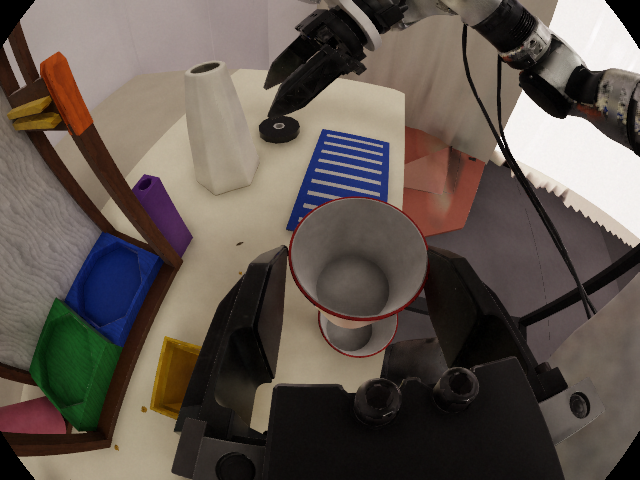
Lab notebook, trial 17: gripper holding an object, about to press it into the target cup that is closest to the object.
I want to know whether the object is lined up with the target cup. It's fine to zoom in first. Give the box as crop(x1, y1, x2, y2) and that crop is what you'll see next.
crop(260, 230, 430, 400)
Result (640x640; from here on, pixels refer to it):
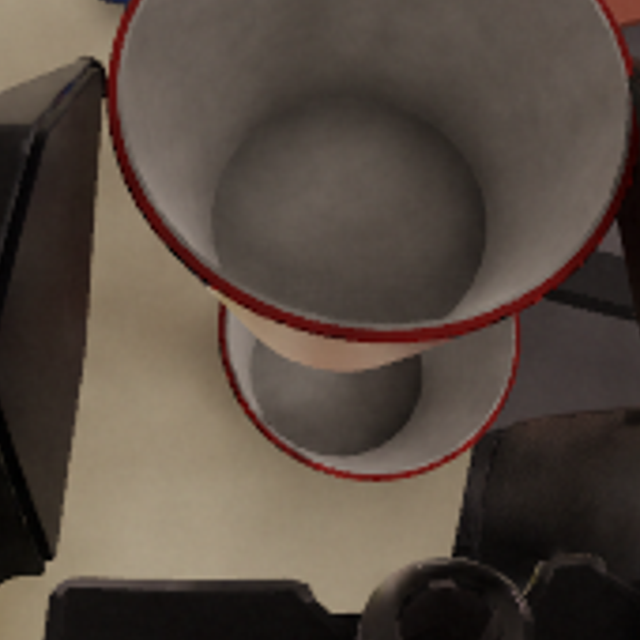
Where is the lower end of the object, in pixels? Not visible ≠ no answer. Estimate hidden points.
(342, 253)
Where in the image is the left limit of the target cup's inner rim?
(227, 327)
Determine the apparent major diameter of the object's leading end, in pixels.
245
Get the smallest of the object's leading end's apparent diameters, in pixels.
227
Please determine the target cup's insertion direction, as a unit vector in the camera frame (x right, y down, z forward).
[-0.07, 0.52, 0.85]
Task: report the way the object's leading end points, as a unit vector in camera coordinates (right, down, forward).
[0.03, 0.55, 0.84]
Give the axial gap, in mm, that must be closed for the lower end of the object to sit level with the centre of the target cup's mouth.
29.9 mm
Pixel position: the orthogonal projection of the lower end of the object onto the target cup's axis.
(417, 275)
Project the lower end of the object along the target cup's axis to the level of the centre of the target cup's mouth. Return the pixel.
(312, 309)
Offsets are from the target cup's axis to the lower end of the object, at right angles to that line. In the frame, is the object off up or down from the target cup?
up
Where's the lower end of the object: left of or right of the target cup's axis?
left
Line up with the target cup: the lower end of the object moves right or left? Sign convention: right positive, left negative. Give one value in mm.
10.8
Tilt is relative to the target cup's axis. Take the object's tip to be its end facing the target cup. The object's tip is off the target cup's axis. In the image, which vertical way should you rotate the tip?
Up
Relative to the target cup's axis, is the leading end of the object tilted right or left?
right
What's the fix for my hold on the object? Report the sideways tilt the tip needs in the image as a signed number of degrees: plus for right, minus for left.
-6°
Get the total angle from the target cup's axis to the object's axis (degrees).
6
